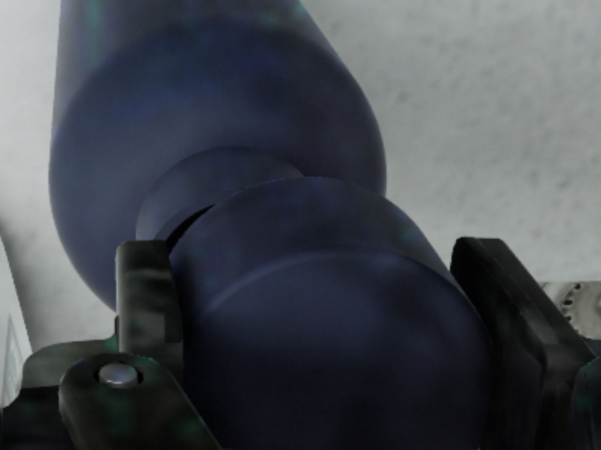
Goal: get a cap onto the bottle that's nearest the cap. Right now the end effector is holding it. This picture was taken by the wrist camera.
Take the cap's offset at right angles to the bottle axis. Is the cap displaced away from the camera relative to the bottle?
No
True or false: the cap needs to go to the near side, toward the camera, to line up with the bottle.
False
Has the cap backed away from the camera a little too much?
No
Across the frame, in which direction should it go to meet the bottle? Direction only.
left
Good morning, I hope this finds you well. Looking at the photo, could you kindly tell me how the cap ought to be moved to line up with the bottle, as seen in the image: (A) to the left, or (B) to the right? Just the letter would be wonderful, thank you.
A
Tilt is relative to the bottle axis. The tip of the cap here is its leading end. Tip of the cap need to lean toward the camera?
Yes
